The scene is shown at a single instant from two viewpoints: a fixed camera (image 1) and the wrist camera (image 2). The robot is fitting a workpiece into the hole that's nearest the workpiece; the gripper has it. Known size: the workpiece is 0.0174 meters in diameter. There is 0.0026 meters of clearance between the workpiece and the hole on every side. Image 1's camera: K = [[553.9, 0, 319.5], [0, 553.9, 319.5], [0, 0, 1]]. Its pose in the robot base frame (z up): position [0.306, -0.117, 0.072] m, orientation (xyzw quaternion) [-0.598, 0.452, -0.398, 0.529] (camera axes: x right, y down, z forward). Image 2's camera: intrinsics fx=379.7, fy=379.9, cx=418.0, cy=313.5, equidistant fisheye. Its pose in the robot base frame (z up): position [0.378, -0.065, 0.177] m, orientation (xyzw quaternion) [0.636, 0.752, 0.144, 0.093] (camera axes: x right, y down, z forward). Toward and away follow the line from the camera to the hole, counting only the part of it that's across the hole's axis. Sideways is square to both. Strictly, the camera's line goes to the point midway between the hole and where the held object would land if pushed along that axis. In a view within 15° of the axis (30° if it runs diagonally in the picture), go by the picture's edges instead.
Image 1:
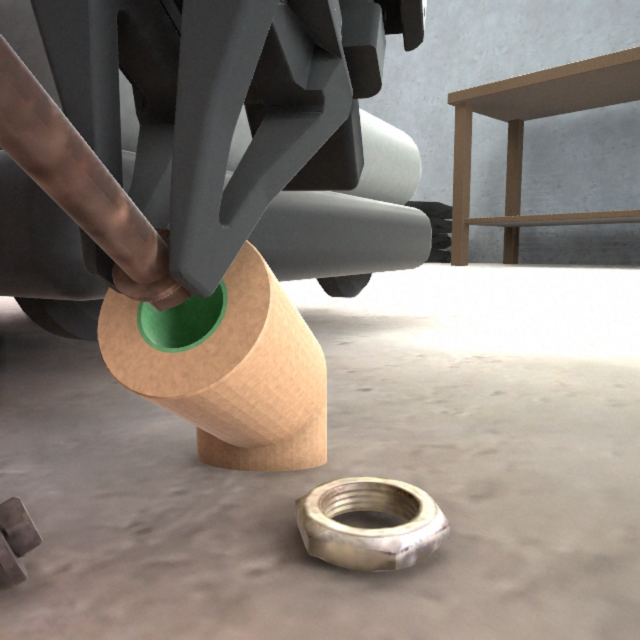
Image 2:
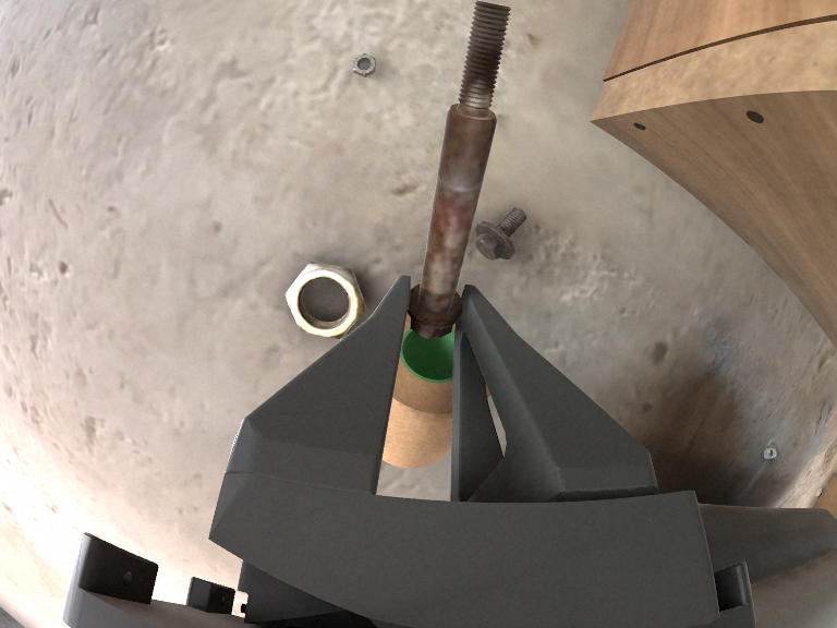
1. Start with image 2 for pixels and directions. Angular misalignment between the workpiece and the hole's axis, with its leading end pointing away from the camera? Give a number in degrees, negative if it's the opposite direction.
1
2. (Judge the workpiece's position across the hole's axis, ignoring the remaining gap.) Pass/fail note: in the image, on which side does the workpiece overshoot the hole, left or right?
Left
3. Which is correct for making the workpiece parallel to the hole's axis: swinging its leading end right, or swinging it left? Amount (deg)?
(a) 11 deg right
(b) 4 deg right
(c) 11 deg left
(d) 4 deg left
d
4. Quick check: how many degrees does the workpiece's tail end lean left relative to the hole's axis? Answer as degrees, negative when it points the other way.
4
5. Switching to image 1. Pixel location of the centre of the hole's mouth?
[181, 306]
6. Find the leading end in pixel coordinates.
[169, 284]
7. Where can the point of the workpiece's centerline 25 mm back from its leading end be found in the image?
[114, 222]
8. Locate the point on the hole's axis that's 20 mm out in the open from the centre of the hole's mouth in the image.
[140, 268]
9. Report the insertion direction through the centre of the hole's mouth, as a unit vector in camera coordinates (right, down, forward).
[0.24, 0.40, 0.88]
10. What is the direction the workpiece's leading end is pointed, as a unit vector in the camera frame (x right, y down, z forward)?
[0.17, 0.41, 0.90]
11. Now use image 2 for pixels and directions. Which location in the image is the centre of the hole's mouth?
[434, 351]
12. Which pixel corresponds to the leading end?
[430, 323]
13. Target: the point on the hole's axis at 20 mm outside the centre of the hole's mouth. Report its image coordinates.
[448, 315]
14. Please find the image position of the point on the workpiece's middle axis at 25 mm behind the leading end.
[442, 266]
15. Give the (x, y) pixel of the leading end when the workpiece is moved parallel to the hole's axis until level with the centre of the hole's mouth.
[422, 348]
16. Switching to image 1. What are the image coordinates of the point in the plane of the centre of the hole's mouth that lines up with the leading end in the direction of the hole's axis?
[196, 309]
